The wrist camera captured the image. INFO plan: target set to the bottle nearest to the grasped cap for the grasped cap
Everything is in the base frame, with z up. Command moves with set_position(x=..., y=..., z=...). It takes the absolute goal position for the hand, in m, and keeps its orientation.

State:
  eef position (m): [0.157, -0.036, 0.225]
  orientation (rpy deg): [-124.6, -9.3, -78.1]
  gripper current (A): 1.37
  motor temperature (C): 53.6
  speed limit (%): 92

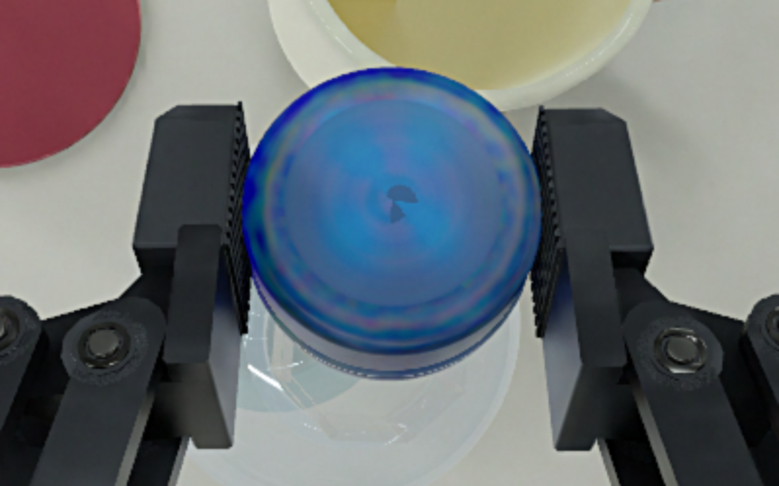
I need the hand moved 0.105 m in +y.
set_position(x=0.157, y=0.069, z=0.225)
